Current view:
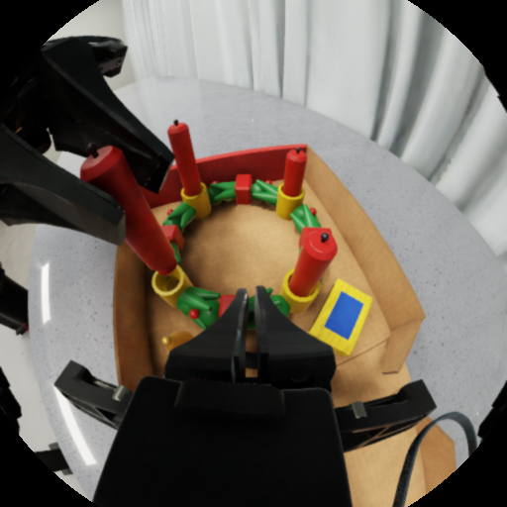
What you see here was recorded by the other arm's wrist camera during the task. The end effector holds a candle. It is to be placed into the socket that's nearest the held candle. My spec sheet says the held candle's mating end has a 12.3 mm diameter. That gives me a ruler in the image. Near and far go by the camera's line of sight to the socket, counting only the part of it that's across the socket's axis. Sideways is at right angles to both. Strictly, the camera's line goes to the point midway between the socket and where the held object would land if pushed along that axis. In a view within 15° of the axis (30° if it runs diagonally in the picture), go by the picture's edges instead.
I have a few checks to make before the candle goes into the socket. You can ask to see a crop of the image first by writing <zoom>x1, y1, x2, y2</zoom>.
<zoom>110, 200, 230, 320</zoom>
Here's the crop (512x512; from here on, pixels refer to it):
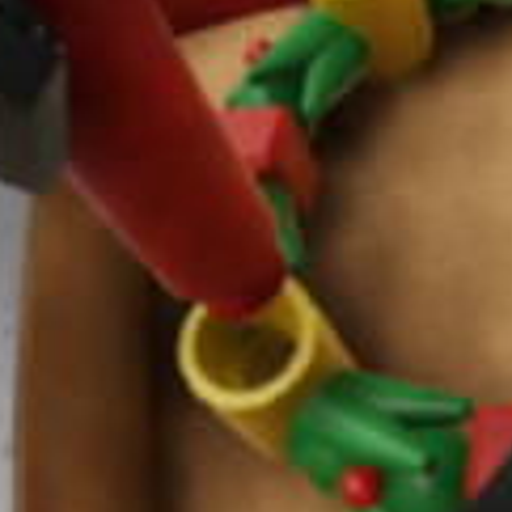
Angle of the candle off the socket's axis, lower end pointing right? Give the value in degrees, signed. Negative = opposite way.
+1
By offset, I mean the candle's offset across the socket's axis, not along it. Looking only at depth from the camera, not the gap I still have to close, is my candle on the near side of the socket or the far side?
It's on the near side.
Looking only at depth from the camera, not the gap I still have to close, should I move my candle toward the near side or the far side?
Toward the far side.
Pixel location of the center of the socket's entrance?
[246, 337]
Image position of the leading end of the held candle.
[246, 283]
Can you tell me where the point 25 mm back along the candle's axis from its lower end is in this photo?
[163, 171]
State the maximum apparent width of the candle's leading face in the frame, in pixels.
94
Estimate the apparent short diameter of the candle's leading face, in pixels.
76
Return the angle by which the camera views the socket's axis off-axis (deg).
34
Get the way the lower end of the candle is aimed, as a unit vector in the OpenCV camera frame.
[0.01, 0.51, 0.86]
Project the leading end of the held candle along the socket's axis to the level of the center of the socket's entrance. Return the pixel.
[306, 361]
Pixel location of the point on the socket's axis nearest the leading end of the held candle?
[180, 257]
